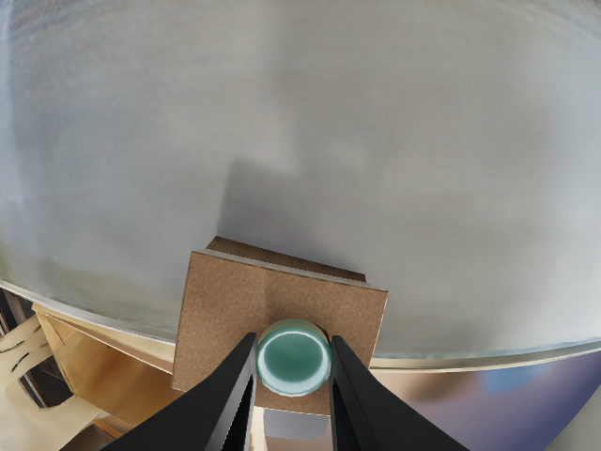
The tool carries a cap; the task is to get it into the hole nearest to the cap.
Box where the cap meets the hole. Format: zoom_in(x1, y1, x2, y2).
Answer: zoom_in(210, 270, 370, 430)
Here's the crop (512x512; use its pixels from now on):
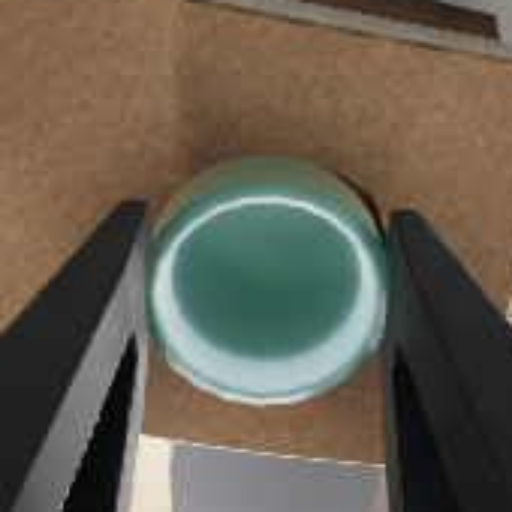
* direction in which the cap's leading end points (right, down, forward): [-0.03, 0.05, 1.00]
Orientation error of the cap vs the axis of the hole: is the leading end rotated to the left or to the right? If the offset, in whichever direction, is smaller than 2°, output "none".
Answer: right
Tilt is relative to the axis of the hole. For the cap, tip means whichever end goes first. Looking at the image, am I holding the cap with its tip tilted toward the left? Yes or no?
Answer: No
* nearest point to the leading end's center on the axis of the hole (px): (293, 295)
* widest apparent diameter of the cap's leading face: 232 px
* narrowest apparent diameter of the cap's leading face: 208 px
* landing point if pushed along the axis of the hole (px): (259, 239)
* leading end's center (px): (265, 263)
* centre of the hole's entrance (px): (285, 270)
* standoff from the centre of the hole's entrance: 8.7 mm
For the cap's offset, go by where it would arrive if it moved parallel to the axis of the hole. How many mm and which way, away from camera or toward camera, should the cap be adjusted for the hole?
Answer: 5.2 mm away from the camera.
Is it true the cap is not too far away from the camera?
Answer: Yes
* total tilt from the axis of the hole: 5.1°
